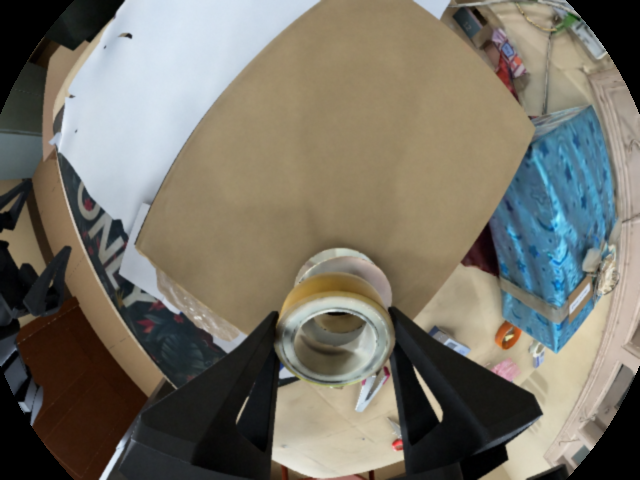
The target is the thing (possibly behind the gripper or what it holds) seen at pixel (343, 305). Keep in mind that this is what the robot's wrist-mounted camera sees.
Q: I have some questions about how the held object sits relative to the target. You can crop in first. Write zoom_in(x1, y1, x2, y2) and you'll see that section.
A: zoom_in(220, 200, 420, 400)
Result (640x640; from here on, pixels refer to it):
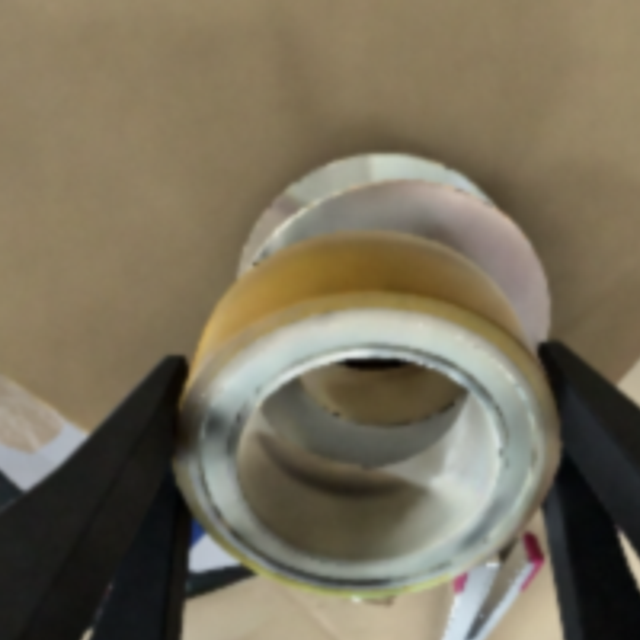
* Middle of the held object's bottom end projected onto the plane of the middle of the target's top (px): (358, 360)
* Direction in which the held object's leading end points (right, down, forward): [0.02, -0.20, 0.98]
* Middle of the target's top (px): (394, 338)
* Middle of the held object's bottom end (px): (363, 383)
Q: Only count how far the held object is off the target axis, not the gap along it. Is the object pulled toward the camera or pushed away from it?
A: pushed
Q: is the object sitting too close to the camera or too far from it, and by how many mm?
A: too far from the camera, 2.6 mm
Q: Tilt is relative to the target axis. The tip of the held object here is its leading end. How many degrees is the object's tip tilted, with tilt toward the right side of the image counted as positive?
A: 3°
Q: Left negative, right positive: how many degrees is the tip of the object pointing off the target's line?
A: 3°
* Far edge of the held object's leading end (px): (394, 505)
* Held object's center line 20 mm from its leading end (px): (368, 458)
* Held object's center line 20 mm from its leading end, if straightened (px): (377, 457)
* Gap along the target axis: 7.4 mm
